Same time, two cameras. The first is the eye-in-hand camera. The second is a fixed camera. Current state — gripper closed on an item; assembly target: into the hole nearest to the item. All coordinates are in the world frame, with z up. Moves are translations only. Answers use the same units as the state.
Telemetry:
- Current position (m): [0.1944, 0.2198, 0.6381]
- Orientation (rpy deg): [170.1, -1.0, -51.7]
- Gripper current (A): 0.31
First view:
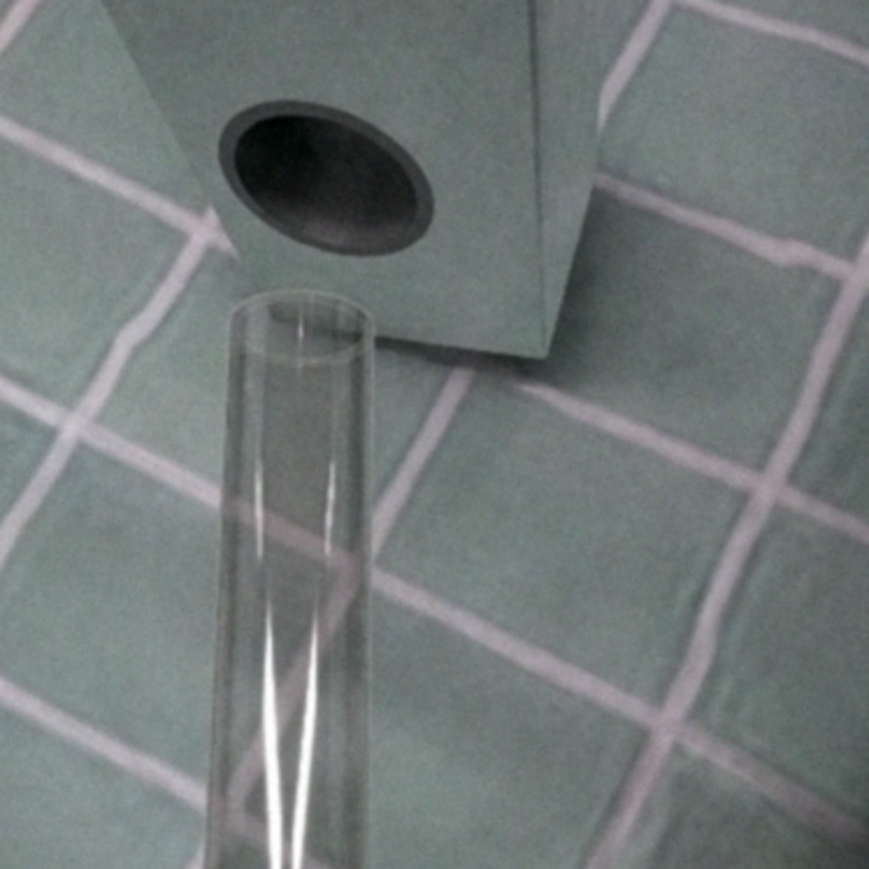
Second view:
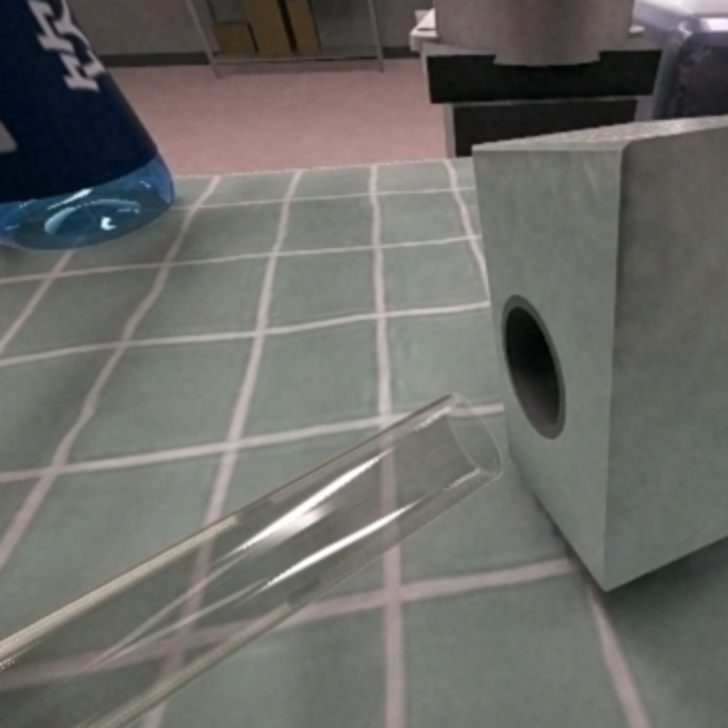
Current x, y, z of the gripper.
[0.1944, 0.2198, 0.6381]
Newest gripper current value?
0.31 A
